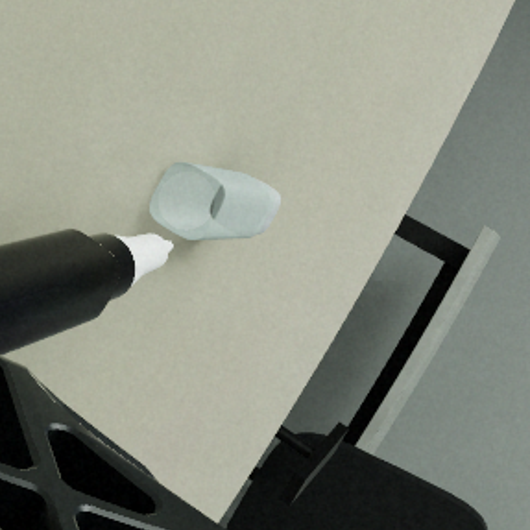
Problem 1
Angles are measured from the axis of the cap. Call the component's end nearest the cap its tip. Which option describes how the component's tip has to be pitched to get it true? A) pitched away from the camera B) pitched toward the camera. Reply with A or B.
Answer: A
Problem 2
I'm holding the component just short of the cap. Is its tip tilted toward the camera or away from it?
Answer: Toward the camera.
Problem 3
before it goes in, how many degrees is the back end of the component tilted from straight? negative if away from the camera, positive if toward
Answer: -5.1°
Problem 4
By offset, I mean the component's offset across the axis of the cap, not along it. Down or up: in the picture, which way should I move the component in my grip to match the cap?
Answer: up
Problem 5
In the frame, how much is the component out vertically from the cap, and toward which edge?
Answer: 6.4 mm, toward the bottom edge
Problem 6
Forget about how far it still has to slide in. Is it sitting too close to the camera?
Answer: Yes
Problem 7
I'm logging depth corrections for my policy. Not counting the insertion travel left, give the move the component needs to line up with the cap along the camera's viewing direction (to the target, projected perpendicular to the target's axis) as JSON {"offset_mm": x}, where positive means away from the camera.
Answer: {"offset_mm": 1.7}
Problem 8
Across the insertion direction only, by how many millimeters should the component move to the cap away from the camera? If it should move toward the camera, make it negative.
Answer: +1.7 mm
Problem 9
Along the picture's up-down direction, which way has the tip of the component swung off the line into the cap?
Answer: Upward
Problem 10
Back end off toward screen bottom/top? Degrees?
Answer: Toward screen bottom, 8.3°
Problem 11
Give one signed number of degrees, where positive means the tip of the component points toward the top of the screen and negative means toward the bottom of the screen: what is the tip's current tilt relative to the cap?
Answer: 8.3
